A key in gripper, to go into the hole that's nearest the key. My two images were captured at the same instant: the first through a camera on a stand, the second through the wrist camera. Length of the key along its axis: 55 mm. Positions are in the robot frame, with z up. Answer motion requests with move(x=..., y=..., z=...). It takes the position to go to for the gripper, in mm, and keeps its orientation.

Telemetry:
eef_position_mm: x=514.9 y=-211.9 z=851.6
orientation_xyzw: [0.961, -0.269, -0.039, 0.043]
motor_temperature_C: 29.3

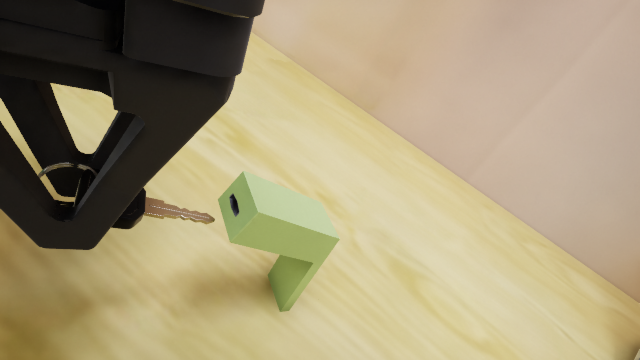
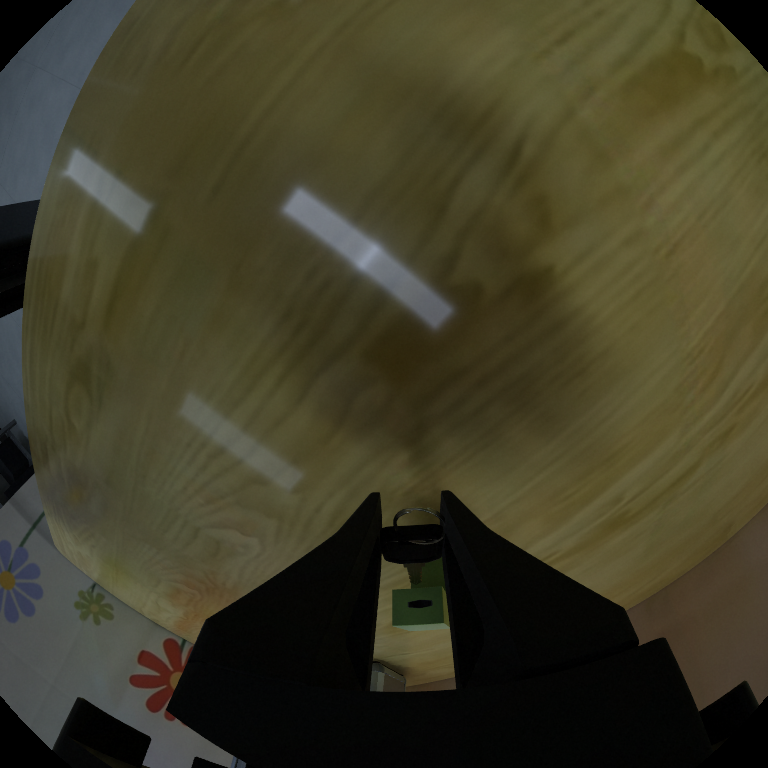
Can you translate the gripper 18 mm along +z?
move(x=514.9, y=-211.9, z=869.6)
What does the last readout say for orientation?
[0.961, -0.269, -0.039, 0.043]
